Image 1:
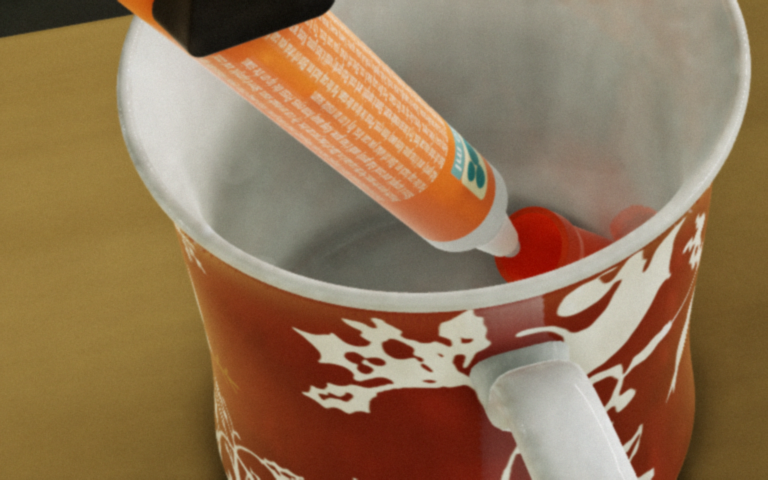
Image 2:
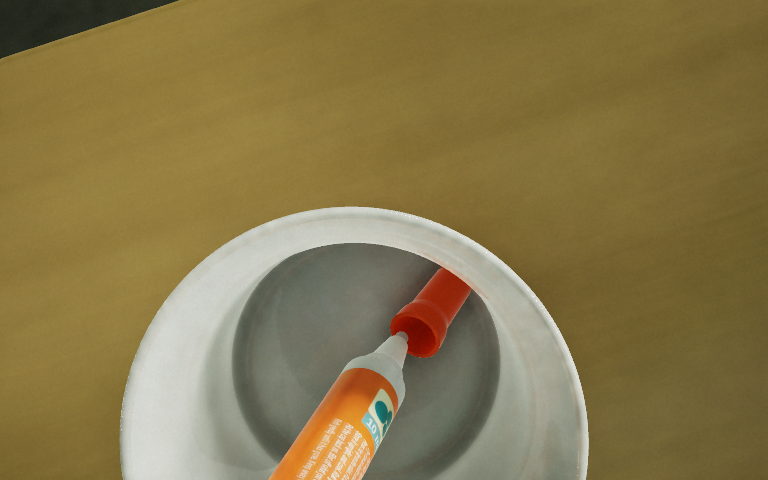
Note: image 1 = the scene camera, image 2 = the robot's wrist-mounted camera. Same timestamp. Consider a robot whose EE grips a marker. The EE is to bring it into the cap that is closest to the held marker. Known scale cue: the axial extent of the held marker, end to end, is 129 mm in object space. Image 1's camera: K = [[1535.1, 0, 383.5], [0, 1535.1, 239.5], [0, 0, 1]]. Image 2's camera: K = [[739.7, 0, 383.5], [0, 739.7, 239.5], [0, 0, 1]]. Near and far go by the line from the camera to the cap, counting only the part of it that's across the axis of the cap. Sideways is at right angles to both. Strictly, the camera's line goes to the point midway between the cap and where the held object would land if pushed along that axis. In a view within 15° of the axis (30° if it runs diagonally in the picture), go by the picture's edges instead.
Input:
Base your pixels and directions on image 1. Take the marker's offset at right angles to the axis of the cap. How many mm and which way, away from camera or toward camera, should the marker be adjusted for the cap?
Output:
2.9 mm toward the camera.

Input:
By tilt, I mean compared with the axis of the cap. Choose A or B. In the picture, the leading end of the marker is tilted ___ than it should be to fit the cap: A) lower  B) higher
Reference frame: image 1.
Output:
A

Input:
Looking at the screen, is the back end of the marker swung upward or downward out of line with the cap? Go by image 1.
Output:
upward

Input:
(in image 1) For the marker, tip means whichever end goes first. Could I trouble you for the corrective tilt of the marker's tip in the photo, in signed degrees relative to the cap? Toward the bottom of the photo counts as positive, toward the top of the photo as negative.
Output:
-11°

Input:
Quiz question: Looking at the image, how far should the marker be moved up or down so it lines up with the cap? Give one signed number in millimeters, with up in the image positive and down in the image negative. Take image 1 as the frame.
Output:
+1.0 mm

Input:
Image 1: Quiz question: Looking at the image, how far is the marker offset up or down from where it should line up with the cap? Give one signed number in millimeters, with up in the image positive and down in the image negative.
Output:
-1.0 mm

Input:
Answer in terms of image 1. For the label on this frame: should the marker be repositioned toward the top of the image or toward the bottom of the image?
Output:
Top

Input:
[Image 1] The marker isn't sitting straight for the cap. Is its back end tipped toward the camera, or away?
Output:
Toward

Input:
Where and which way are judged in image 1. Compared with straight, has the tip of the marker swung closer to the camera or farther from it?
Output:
farther
